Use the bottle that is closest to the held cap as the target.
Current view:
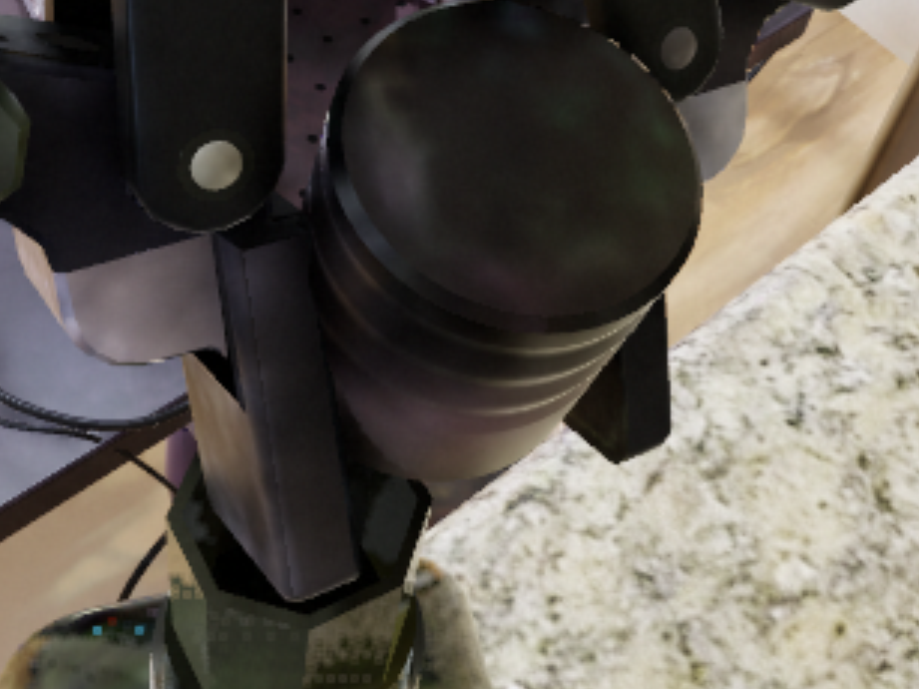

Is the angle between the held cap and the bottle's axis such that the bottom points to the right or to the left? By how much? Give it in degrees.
left, 7 degrees
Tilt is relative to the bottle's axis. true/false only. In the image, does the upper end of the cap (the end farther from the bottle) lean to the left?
false
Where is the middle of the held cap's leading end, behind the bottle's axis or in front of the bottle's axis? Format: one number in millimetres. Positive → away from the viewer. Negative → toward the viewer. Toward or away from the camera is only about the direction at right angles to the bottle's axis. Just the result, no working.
+12.6
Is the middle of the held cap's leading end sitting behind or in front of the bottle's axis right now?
behind
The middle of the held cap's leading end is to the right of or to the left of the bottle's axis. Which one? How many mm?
right, 10.0 mm
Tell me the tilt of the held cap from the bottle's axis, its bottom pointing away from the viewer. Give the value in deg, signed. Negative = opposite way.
+9
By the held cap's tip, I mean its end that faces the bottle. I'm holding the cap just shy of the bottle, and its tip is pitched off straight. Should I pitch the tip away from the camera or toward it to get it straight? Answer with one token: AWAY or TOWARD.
TOWARD
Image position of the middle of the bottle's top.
(302, 507)
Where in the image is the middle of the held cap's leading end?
(431, 331)
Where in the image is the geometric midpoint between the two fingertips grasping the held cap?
(447, 473)
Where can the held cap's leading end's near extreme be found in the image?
(410, 480)
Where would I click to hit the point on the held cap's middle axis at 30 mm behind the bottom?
(511, 177)
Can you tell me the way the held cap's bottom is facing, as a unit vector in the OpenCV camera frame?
[-0.34, 0.48, 0.81]
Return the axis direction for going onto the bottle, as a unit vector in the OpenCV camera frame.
[-0.22, 0.63, 0.75]
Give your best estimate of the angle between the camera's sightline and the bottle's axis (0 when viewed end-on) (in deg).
28 degrees
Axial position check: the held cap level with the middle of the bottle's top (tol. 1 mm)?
no
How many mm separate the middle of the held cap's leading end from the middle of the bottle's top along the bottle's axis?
14.8 mm
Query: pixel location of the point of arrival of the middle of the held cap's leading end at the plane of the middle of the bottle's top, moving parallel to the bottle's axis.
(416, 411)
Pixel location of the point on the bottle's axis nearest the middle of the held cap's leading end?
(308, 430)
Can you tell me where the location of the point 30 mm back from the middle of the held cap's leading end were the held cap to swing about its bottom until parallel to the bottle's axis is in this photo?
(469, 124)
